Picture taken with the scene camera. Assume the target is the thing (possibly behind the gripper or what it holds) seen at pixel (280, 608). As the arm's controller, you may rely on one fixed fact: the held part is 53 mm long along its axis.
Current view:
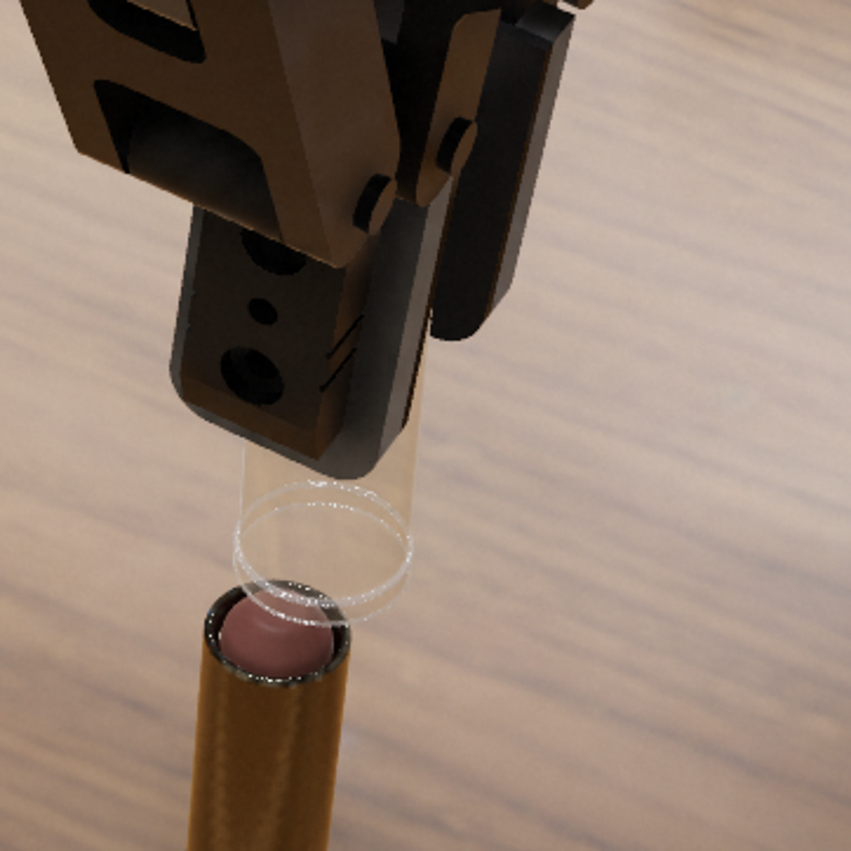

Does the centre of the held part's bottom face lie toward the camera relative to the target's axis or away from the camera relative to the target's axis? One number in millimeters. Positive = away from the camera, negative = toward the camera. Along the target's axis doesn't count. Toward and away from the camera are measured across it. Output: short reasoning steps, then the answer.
Lower end at (322,564), target at (280,608)
Gap along the axis ≈ 1.8 mm
Pushed straight on, it lands at (320,576)
Its miss has a component of 35.6 px away from the camera
Scale that way ≈ 6.95 px/mm
Offset = 35.6 / 6.95 = 5.1 mm
=> +5.1

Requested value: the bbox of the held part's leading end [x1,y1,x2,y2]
[233, 504, 410, 626]

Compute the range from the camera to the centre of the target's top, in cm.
41.5 cm

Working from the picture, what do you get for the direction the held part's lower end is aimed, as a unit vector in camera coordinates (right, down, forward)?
[-0.06, 0.71, 0.71]

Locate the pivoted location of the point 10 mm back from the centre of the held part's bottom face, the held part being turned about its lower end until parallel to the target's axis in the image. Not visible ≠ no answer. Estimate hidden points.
(329,492)

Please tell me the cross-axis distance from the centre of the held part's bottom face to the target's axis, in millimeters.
6.3
